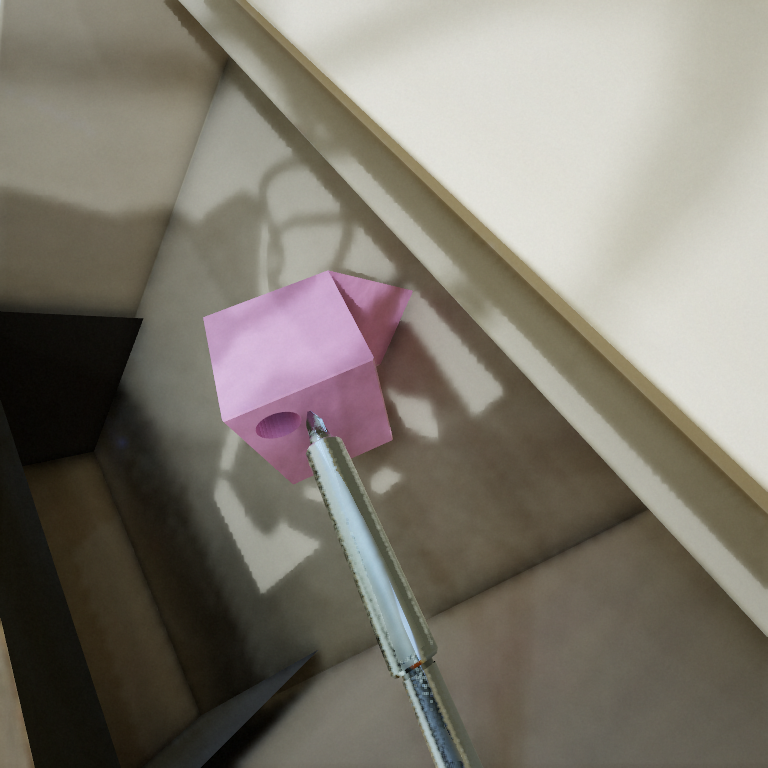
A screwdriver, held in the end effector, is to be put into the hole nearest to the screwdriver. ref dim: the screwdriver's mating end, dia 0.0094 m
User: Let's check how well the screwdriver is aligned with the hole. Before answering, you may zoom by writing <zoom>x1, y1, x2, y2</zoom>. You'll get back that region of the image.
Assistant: <zoom>160, 320, 400, 560</zoom>
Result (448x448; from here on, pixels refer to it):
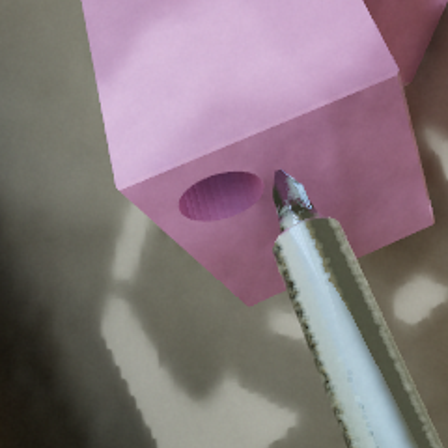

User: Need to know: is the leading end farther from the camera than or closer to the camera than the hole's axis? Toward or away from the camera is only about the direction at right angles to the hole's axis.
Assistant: Closer

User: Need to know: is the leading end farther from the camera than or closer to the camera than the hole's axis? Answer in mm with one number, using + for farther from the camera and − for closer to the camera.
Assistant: -8.0

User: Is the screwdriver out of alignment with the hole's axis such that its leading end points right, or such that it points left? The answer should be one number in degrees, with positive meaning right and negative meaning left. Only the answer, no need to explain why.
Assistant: -3

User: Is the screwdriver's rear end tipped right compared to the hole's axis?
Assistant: Yes

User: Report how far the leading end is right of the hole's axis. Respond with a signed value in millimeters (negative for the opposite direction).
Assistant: 8.5
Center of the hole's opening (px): [222, 197]
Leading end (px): [278, 171]
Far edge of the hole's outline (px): [230, 217]
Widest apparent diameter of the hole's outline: 88 px
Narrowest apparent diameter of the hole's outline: 45 px
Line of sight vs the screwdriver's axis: 56°
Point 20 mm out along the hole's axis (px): [257, 319]
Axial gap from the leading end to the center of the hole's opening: 3.9 mm
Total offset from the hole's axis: 11.7 mm
